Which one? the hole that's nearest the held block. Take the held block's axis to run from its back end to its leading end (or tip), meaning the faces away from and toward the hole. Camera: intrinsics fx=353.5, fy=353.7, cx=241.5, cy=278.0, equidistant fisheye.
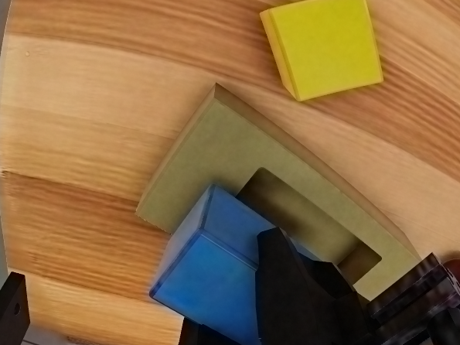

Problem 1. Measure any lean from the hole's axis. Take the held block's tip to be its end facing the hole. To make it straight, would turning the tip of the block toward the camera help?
Yes
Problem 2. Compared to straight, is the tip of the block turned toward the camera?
No
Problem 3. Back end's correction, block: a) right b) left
a
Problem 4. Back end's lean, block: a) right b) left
b
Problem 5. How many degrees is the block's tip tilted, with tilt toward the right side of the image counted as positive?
5°
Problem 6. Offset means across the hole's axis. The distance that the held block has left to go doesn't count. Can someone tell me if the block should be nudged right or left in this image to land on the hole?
It should be nudged right.
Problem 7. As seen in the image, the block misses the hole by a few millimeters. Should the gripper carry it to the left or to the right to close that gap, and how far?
To the right, 15.2 mm
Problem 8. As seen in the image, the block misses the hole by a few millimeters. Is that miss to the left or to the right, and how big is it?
To the left, 15.2 mm
